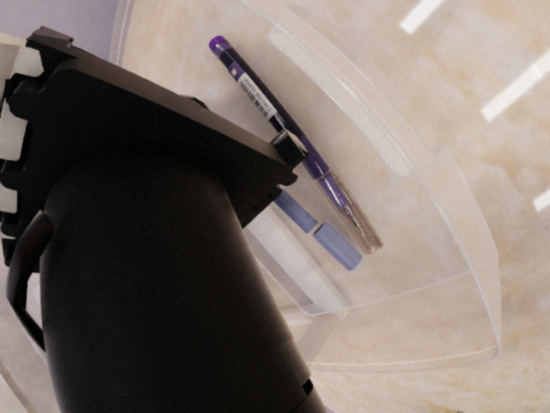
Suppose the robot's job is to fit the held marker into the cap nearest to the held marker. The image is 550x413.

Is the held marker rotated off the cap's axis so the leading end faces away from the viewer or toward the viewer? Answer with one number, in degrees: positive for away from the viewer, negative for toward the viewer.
0
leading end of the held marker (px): [312, 228]
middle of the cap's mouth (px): [319, 228]
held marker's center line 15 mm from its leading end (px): [293, 209]
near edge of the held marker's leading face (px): [312, 228]
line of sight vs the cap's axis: 86 degrees
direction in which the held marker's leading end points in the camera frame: [0.71, 0.69, -0.10]
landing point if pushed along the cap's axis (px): [316, 231]
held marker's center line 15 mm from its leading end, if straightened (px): [293, 209]
